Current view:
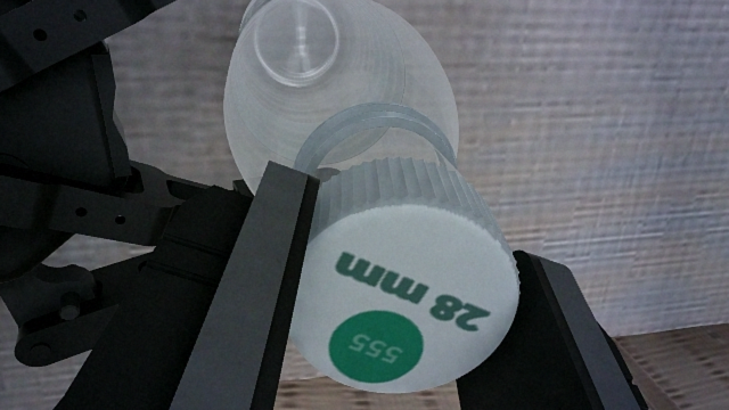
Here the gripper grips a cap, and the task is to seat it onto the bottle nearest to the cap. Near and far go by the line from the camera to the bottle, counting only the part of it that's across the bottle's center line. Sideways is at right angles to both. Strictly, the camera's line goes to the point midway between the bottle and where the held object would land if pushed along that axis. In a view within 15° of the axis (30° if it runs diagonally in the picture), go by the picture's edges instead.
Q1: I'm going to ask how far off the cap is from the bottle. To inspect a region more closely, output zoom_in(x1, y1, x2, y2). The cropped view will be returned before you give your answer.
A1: zoom_in(180, 80, 510, 410)
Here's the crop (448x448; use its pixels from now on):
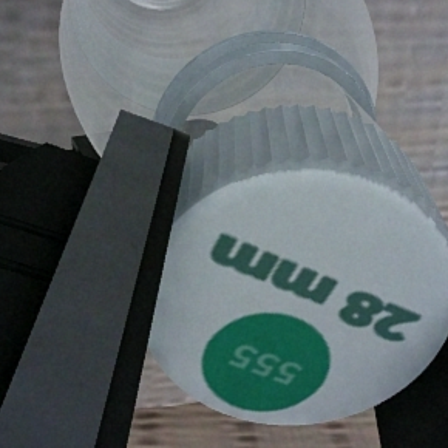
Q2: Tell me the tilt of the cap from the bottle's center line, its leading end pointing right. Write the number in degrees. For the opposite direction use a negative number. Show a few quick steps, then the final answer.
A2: Leading end at x=289, y=235
10 mm back along its center line: x=299, y=291
If it were straight, that would be at x=315, y=288
The difference has a component of 15.3 px left
At about 10.4 px/mm, that's 15.3 / 10.4 = 1.5 mm
Its rear end leans asin(1.5 / 10) = 9° that way, so its leading end points right
=> 9
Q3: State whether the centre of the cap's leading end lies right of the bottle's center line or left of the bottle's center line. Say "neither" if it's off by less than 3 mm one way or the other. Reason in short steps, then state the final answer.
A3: Leading end at x=289, y=235, bottle at x=295, y=203
Gap along the axis ≈ 5.2 mm
Pushed straight on, it lands at x=278, y=212
Its miss has a component of 20.0 px left
Scale that way ≈ 8.59 px/mm
Offset = 20.0 / 8.59 = 2.3 mm
=> neither
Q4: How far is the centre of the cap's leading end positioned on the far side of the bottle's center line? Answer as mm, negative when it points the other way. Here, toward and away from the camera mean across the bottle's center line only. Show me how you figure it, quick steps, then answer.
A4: Leading end at x=289, y=235, bottle at x=295, y=203
Gap along the axis ≈ 5.2 mm
Pushed straight on, it lands at x=278, y=212
Its miss has a component of 0.5 px away from the camera
Scale that way ≈ 7.29 px/mm
Offset = 0.5 / 7.29 = 0.1 mm
=> 0.1
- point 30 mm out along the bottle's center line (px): x=397, y=386
